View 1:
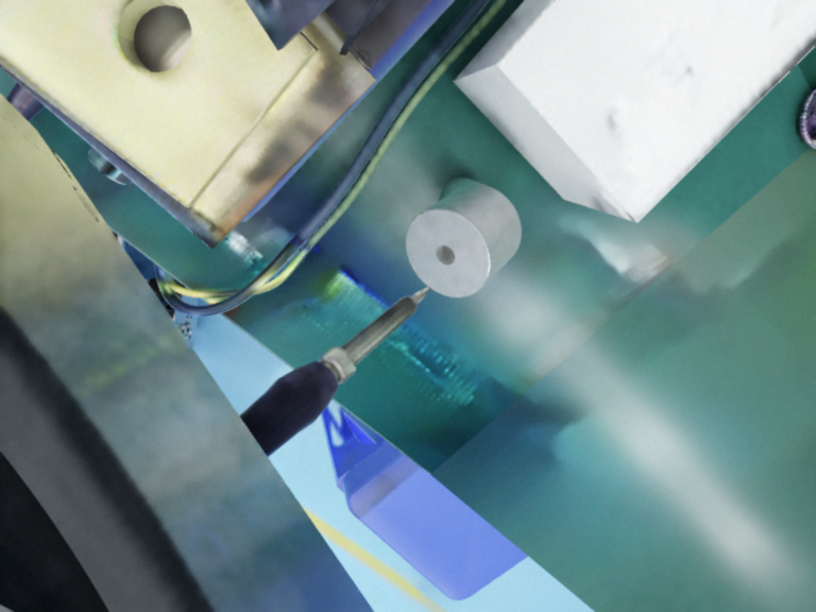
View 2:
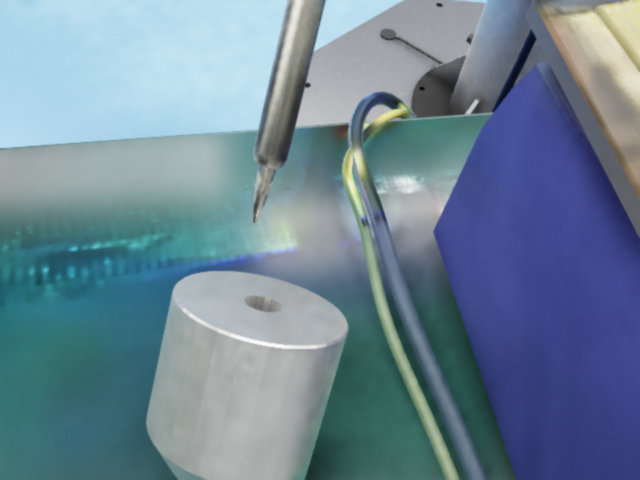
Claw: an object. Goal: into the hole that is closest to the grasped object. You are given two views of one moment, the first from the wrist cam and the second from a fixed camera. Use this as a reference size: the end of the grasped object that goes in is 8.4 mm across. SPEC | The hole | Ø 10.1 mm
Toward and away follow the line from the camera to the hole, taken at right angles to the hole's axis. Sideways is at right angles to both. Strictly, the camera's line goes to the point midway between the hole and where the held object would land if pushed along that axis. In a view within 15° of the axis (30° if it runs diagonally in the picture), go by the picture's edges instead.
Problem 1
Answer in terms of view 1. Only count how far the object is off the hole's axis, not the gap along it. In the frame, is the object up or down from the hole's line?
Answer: It's down from the line in the frame.

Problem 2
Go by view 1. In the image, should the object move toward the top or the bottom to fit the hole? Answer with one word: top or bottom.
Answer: top

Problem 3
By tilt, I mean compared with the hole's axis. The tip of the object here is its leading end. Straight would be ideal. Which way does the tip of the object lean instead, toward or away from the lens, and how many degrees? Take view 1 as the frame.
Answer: Toward the lens, 1.8°
